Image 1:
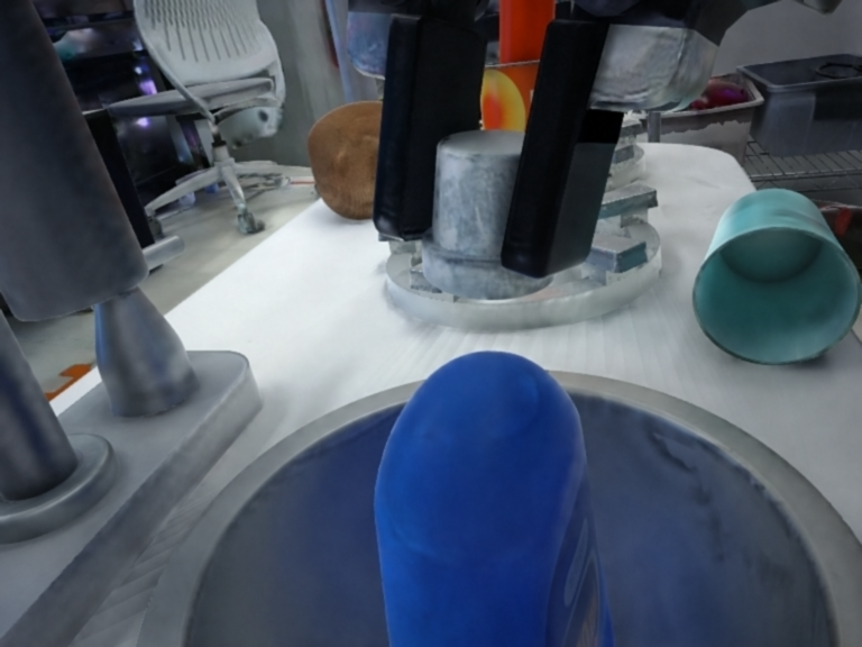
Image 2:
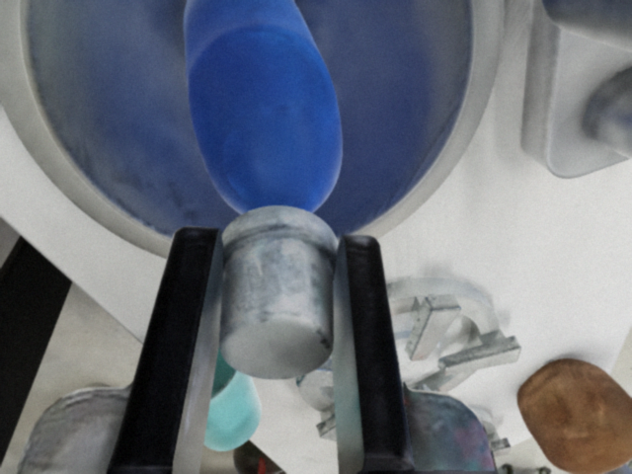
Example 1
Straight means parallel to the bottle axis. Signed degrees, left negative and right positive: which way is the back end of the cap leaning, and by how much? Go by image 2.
-8°
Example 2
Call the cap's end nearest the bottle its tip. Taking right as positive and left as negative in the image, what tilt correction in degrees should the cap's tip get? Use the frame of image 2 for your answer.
-8°
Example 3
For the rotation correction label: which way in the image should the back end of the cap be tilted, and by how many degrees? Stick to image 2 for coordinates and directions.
Right, 8°
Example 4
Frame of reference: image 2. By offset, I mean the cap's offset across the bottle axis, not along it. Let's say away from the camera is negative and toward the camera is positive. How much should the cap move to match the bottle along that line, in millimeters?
+2.8 mm
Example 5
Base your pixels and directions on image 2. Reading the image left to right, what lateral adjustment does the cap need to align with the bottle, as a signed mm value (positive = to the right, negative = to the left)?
+3.5 mm
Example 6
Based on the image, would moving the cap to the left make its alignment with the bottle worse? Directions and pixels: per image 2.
Yes
